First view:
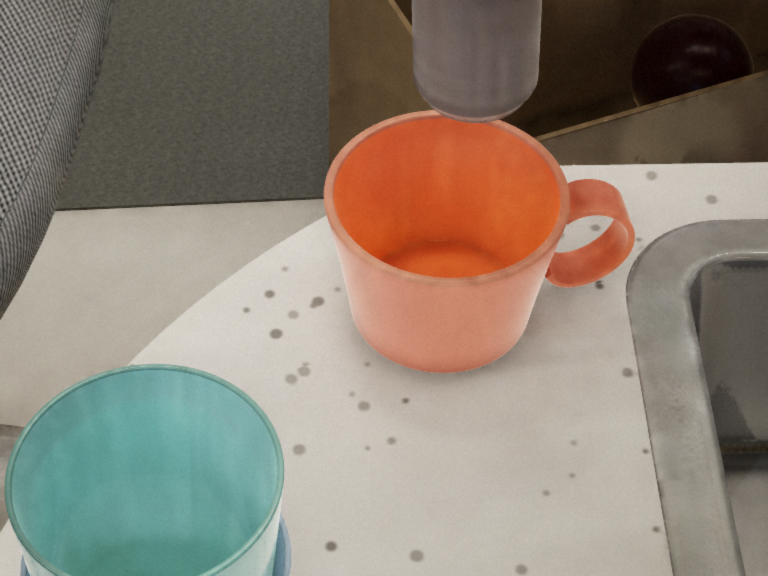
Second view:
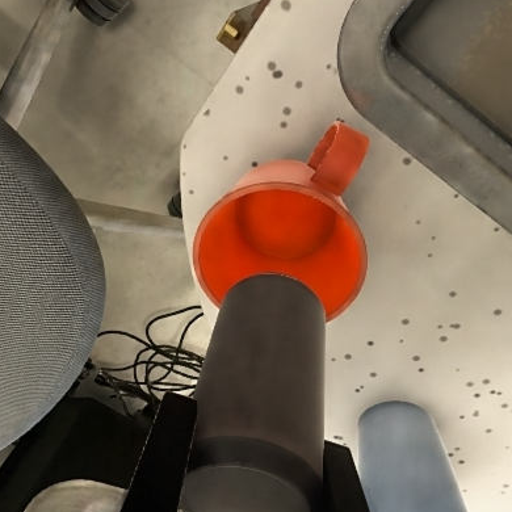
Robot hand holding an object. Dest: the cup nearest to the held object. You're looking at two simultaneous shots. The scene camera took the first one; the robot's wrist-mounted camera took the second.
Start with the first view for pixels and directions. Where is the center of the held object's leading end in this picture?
(475, 86)
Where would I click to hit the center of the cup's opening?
(447, 192)
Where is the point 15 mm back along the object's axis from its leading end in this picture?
(476, 35)
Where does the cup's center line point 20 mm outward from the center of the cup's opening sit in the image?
(450, 130)
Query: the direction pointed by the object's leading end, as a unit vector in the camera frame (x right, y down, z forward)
[0.03, 0.66, 0.75]
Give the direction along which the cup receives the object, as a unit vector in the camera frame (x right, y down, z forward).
[-0.02, 0.67, 0.75]
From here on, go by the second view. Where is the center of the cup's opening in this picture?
(277, 264)
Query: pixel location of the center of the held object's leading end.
(273, 308)
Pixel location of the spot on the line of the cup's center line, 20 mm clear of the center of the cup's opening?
(272, 300)
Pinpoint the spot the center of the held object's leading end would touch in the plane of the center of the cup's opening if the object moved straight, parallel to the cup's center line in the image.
(281, 250)
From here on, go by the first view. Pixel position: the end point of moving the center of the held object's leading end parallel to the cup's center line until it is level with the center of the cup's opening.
(468, 184)
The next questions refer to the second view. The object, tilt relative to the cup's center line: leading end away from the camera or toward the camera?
toward
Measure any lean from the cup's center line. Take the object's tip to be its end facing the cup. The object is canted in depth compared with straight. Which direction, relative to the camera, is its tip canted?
Toward the camera
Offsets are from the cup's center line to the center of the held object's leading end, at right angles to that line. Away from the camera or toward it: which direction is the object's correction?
Away from the camera.
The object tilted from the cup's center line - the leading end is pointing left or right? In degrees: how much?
0.9 degrees right
